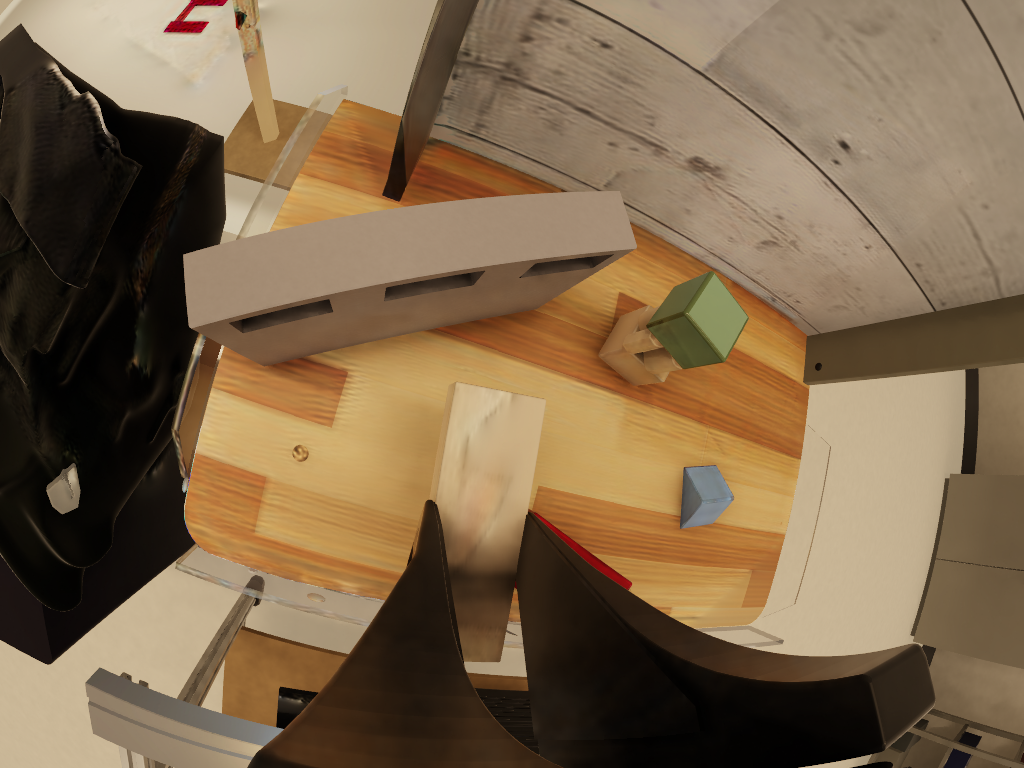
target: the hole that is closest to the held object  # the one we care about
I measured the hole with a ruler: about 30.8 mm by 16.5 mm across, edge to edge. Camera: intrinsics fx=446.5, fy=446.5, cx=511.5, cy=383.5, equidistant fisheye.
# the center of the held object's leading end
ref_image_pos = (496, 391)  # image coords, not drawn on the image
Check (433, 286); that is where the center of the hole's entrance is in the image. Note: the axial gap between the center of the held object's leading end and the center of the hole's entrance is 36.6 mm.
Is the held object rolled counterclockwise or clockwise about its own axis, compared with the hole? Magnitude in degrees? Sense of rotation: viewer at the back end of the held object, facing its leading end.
counterclockwise, 2°
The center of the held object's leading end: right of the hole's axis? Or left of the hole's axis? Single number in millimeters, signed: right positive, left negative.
11.9
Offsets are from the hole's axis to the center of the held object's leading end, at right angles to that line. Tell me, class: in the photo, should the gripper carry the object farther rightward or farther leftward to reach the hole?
It should carry it farther leftward.
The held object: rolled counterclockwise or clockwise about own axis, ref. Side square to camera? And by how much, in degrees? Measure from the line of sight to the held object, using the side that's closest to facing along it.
clockwise, 14°
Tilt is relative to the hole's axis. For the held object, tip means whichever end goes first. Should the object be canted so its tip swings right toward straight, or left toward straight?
Left
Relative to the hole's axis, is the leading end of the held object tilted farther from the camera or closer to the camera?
farther
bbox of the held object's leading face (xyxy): [448, 380, 547, 400]
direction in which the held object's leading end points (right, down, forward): [0.17, -0.98, 0.11]
